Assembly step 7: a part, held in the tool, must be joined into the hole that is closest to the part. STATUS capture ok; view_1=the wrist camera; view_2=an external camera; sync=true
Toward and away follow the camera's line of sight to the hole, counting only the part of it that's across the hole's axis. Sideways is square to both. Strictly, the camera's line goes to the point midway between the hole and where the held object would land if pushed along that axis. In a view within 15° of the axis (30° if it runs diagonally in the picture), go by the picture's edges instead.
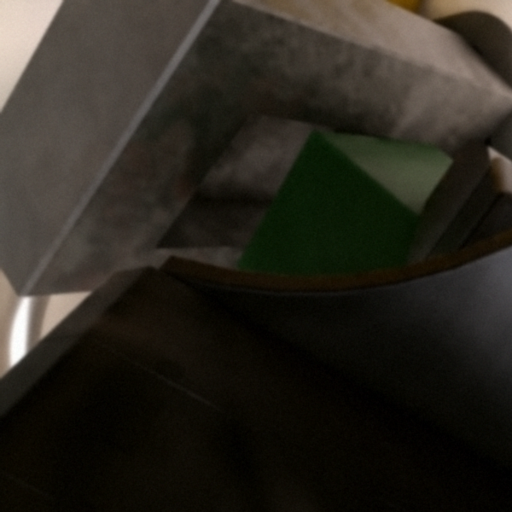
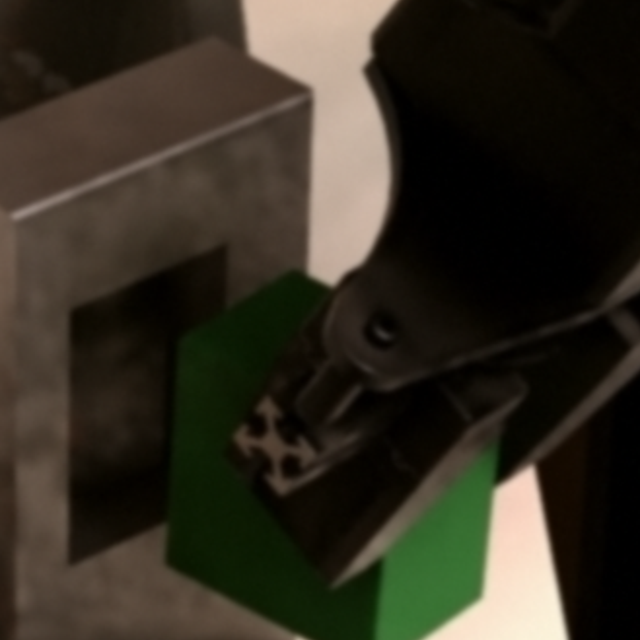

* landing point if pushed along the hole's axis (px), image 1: [311, 161]
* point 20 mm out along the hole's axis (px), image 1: [353, 272]
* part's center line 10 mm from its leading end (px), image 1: [383, 234]

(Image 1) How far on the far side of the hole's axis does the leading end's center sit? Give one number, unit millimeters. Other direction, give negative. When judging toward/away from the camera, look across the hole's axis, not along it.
-3.0

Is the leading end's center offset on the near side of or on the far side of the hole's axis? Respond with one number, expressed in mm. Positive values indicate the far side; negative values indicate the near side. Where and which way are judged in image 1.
-3.0
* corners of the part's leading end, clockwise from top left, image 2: [177, 337], [293, 266], [276, 491], [163, 565]
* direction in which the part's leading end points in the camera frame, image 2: [-0.76, -0.40, 0.51]
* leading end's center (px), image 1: [342, 198]

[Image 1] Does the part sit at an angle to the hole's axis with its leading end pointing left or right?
left
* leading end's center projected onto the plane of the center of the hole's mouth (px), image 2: [184, 390]
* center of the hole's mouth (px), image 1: [288, 189]
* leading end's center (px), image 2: [228, 416]
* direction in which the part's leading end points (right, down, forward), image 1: [-0.73, -0.62, 0.30]

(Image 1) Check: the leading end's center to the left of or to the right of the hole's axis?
right

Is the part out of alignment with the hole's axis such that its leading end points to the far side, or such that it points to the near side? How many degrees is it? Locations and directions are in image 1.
far side, 1°
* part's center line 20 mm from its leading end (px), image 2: [338, 473]
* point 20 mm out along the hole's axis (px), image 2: [242, 463]
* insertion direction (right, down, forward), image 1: [-0.61, -0.74, 0.29]
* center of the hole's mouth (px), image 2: [147, 405]
